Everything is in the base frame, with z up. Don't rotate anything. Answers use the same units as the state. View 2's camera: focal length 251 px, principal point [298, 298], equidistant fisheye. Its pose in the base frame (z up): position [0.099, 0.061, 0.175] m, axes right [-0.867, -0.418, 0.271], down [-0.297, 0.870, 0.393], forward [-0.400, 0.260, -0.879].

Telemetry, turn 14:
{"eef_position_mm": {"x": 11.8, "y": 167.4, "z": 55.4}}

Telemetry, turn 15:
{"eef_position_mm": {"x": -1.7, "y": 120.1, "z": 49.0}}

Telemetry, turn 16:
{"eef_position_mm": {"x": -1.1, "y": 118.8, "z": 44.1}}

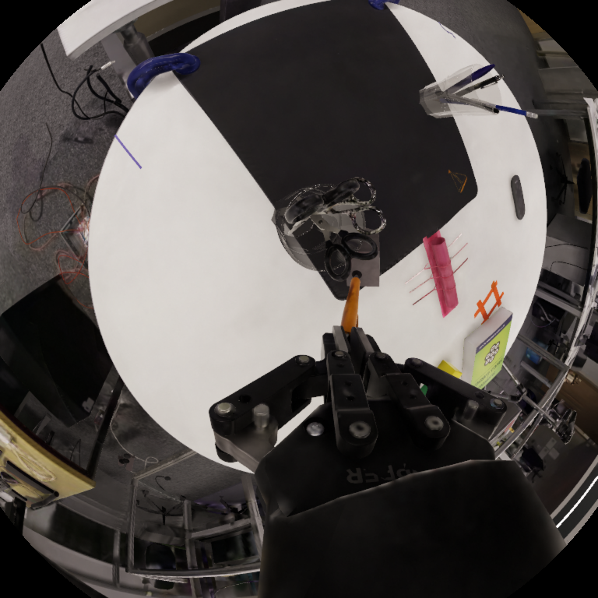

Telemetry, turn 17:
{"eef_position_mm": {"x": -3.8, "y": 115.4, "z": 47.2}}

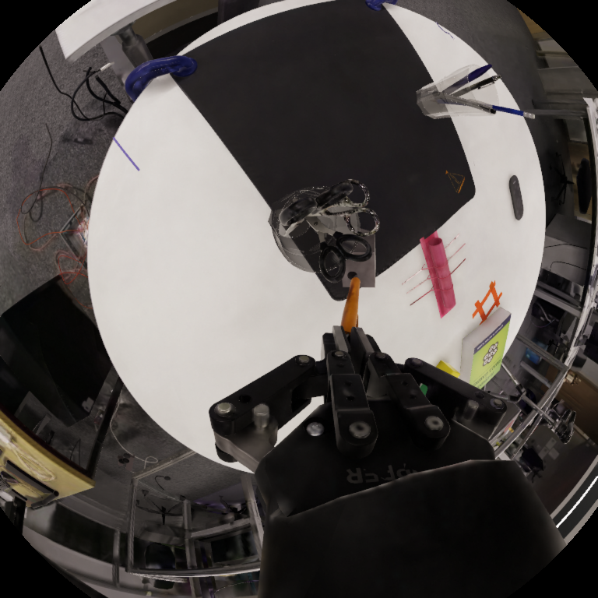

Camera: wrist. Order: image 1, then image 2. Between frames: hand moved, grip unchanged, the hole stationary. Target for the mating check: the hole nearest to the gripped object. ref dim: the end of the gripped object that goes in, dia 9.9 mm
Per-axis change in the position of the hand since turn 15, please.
{"x": -2.1, "y": -4.7, "z": -1.8}
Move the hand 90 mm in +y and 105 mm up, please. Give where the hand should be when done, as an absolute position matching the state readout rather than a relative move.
{"x": -3.8, "y": 205.4, "z": 152.2}
